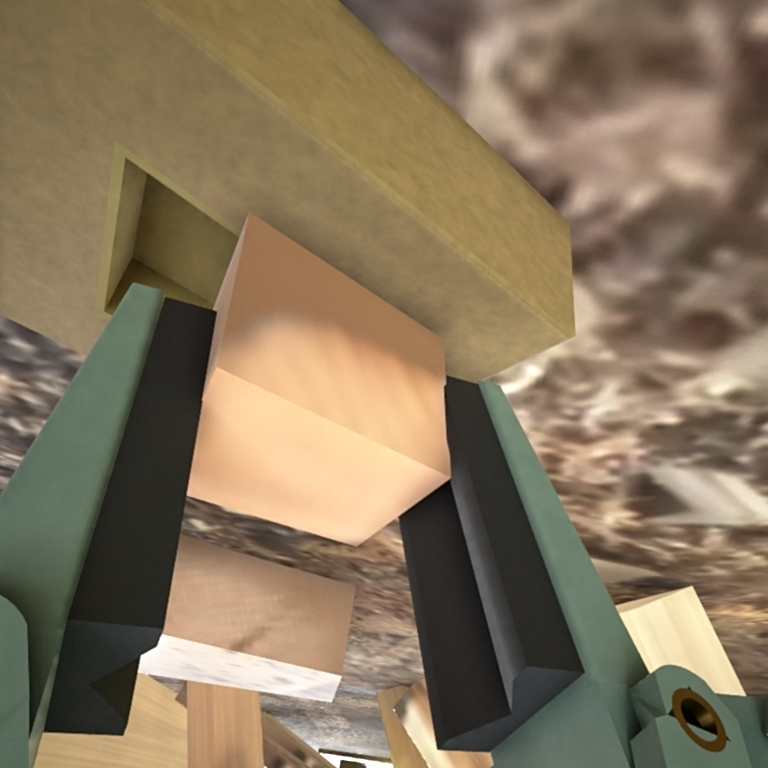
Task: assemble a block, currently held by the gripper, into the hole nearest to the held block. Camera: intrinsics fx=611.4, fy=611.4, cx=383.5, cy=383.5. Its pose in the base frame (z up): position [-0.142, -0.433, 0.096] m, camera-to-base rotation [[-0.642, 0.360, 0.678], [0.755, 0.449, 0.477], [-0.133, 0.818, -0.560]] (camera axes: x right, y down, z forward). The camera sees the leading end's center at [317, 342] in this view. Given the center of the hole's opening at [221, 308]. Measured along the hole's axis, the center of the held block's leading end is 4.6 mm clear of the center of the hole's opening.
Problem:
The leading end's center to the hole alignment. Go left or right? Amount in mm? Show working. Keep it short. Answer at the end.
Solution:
Leading end at [317, 342], hole at [221, 308]
Gap along the axis ≈ 4.6 mm
Pushed straight in, it lands at [322, 322]
Its miss has a component of 100.4 px right
Scale that way ≈ 5.75 px/mm
Offset = 100.4 / 5.75 = 17.5 mm
Final answer: left, 17.5 mm

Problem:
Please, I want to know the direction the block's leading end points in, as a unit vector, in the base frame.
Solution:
[0.08, -0.09, -0.99]

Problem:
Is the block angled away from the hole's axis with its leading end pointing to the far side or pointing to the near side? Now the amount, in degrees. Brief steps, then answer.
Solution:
Leading end at [317, 342]
20 mm back along its center line: [307, 444]
If it were straight, that would be at [292, 443]
The difference has a component of 2.6 px to the near side
At about 3.05 px/mm, that's 2.6 / 3.05 = 0.9 mm
Its tail end leans asin(0.9 / 20) = 3° that way, so its leading end points to the far side
Final answer: far side, 3°

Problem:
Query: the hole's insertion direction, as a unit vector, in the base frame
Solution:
[0.00, 0.00, -1.00]

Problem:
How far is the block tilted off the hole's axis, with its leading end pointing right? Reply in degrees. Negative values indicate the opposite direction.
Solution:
-6

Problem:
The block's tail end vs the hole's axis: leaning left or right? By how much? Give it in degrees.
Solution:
right, 6°

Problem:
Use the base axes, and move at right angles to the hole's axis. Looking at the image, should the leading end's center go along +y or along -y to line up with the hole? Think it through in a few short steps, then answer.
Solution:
Move right ≈ -17.5 mm, along [-0.36, 0.93, 0.00]
Move to the far side ≈ 5.0 mm, along [0.93, 0.36, 0.00]
y: -17.5 × 0.93 + 5.0 × 0.36 = -14.5 mm
Final answer: -y
